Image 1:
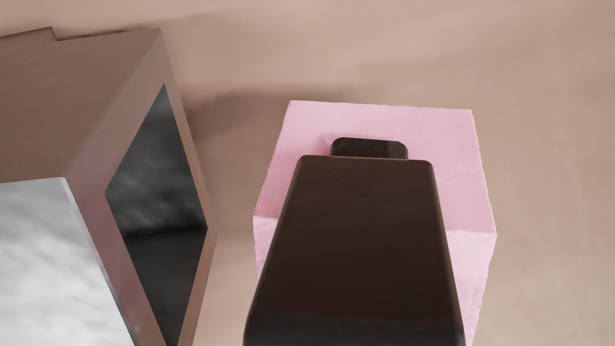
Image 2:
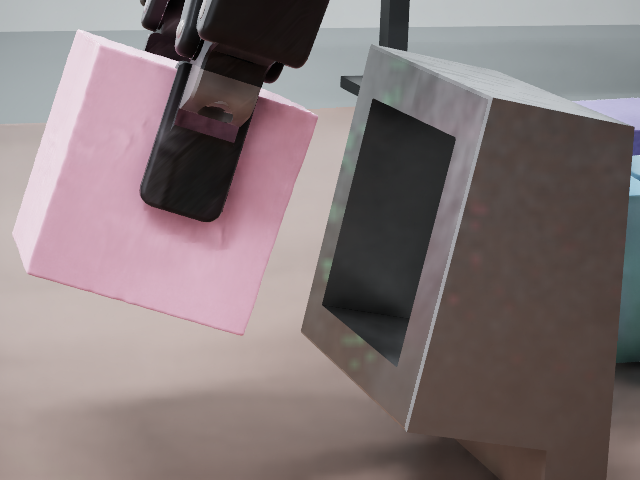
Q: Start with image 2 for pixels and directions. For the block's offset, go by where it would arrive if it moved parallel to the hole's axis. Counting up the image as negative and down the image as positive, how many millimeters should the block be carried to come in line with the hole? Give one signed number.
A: -1 mm

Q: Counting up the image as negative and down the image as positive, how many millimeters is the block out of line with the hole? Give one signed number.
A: +1 mm

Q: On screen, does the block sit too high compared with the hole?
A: No

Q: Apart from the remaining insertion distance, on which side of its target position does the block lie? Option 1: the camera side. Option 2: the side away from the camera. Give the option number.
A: 2

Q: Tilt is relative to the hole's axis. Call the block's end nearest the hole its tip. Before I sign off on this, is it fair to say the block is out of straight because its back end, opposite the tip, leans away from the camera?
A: Yes

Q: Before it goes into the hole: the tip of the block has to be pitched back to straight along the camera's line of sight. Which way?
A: Away from the lens

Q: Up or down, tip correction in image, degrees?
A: Up 7°

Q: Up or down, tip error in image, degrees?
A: Down 7°
